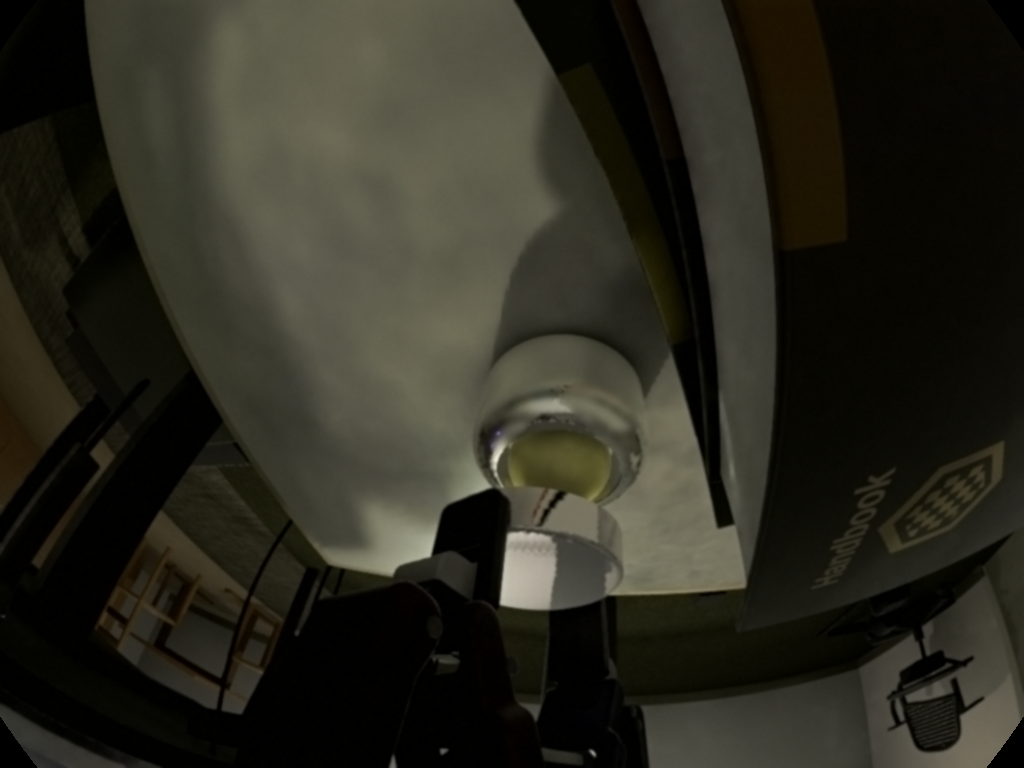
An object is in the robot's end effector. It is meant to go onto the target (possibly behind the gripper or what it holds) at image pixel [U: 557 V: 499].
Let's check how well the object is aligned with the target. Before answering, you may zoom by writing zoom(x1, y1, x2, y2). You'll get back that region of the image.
zoom(340, 430, 650, 740)
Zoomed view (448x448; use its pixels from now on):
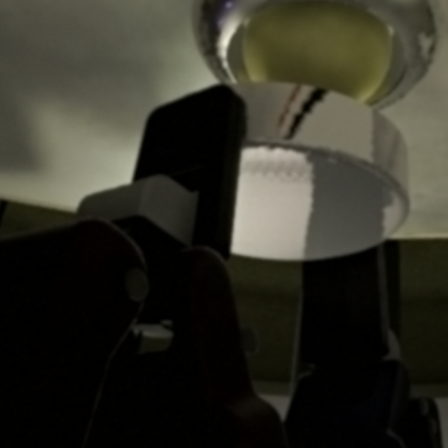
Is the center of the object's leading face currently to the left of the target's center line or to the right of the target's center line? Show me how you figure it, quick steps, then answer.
Leading end at (277, 159), target at (313, 99)
Gap along the axis ≈ 19.1 mm
Pushed straight on, it lands at (284, 97)
Its miss has a component of 29.6 px to the left
Scale that way ≈ 3.79 px/mm
Offset = 29.6 / 3.79 = 7.8 mm
Answer: left
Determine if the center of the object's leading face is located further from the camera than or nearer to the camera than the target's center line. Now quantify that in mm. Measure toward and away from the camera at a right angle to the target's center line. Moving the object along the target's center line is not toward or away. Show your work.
Leading end at (277, 159), target at (313, 99)
Gap along the axis ≈ 19.1 mm
Pushed straight on, it lands at (284, 97)
Its miss has a component of 0.1 px further from the camera
Scale that way ≈ 2.21 px/mm
Offset = 0.1 / 2.21 = 0.0 mm
Answer: 0.0 mm
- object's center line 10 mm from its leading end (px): (273, 195)
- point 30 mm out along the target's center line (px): (306, 200)
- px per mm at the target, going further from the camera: 2.2
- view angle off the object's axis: 60 degrees
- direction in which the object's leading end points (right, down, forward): [0.12, -0.62, 0.78]
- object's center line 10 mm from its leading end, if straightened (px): (273, 194)
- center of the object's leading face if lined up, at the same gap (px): (309, 161)
